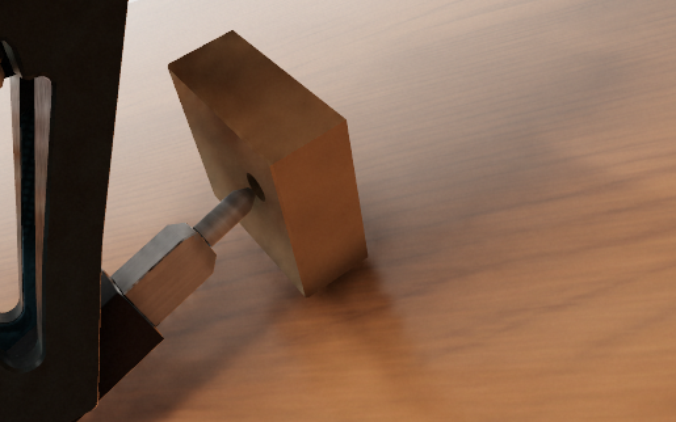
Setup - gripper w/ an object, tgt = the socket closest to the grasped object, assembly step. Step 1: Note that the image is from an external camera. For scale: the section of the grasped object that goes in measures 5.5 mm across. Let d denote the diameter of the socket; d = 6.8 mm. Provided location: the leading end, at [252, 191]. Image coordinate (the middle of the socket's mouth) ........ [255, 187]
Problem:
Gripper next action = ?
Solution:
Tilt the object's back end 11 degrees up in the image and 4 degrees closer to the camera, pivoting on its leading end. Move the object 2 mm closer to the camera. Then slide it straight in.
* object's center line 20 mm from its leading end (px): [178, 259]
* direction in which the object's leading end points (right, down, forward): [0.72, -0.66, 0.21]
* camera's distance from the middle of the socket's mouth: 14.5 cm
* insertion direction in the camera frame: [0.82, -0.50, 0.29]
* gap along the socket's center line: 1 mm
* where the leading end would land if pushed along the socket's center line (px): [255, 189]
